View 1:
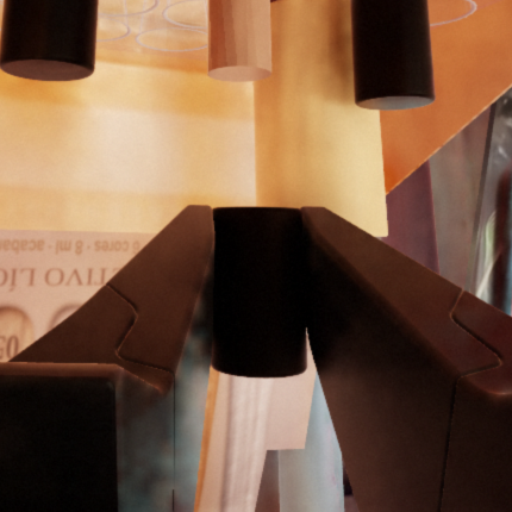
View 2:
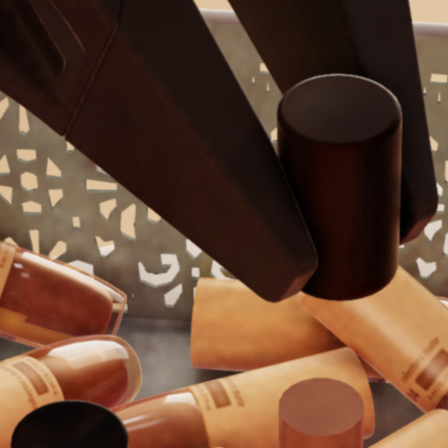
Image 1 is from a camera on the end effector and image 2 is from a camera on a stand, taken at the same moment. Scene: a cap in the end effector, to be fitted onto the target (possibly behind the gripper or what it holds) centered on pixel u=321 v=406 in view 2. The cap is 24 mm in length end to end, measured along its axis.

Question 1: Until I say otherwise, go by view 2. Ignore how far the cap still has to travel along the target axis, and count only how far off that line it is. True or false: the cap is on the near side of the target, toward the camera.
False

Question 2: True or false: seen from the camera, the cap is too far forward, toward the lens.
False

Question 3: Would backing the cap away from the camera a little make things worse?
Yes

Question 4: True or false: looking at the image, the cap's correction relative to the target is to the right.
False

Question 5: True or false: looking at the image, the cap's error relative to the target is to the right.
True

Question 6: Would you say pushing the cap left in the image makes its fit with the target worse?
No
